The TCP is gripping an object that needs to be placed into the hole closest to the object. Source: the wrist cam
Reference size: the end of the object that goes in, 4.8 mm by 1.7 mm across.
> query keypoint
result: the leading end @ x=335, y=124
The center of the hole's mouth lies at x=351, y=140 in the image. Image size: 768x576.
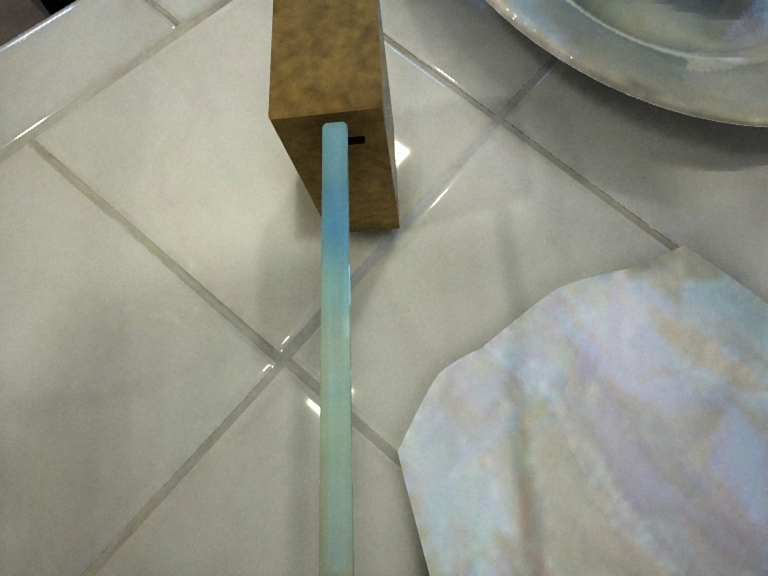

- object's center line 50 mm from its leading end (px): x=335, y=395
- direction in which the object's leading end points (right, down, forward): [-0.04, -0.95, 0.31]
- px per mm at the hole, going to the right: 4.8
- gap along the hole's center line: 1.9 mm
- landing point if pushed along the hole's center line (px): x=334, y=116
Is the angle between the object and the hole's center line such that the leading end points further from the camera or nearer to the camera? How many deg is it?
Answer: further, 1°
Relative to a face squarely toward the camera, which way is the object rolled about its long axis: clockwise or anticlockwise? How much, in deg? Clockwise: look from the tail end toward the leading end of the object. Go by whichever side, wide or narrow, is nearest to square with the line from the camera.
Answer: anticlockwise, 11°
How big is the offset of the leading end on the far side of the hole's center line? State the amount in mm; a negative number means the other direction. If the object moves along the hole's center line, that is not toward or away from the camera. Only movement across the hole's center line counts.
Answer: -7.4
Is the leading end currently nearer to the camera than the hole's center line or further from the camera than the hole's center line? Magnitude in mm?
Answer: nearer, 7.4 mm
